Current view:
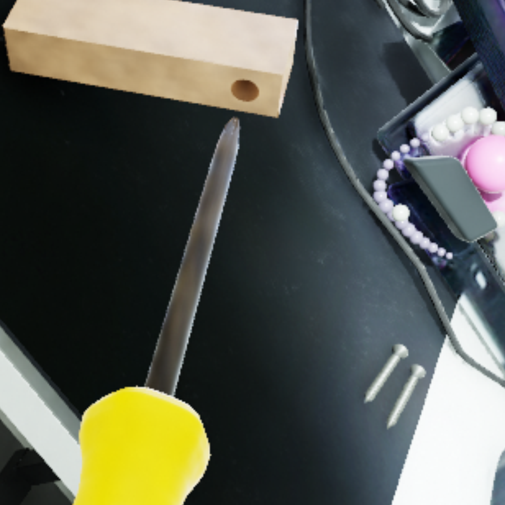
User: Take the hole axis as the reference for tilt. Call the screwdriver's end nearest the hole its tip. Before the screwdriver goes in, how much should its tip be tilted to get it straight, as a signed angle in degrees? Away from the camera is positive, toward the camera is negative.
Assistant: -12.1°
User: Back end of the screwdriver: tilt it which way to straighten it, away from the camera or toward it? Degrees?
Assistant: Away from the camera, 12.1°
